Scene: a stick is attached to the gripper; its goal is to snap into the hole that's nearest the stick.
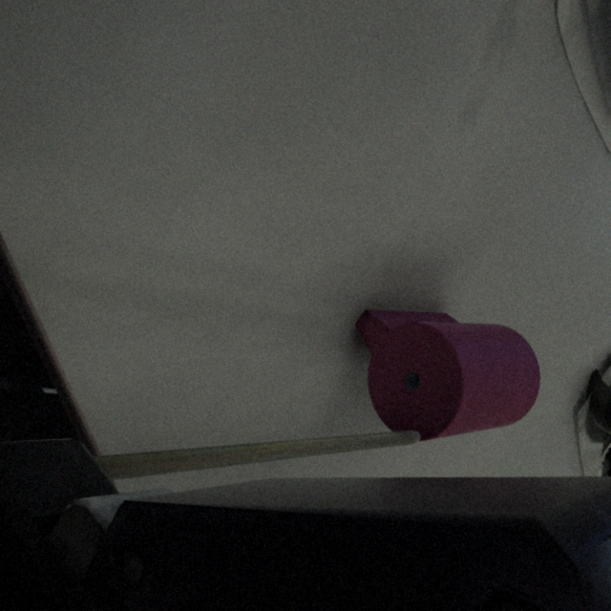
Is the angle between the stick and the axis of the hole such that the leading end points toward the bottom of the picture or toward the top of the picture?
down
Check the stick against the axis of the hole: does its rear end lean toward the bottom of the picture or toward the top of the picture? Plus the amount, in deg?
2 degrees up
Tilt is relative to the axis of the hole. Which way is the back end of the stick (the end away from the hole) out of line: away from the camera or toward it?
Toward it
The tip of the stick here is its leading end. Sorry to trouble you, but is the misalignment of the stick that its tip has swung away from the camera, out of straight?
Yes
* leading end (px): [416, 436]
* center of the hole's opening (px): [412, 381]
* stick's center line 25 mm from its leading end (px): [373, 441]
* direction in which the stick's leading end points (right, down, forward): [0.67, 0.09, 0.74]
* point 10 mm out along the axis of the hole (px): [393, 382]
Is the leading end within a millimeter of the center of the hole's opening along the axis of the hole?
yes
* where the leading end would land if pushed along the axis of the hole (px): [418, 436]
